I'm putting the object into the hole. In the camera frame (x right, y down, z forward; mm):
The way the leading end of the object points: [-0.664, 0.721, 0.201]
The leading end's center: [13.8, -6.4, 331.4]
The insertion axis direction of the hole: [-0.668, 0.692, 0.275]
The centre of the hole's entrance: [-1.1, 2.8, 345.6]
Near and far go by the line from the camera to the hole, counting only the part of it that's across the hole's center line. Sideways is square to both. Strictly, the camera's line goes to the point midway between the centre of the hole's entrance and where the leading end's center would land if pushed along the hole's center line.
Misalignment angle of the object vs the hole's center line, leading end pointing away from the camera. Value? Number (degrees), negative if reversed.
-4

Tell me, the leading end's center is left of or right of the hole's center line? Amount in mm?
4 mm right

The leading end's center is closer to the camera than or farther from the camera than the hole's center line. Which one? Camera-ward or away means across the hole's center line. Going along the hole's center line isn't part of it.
Closer

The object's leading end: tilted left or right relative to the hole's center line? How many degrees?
1 deg right
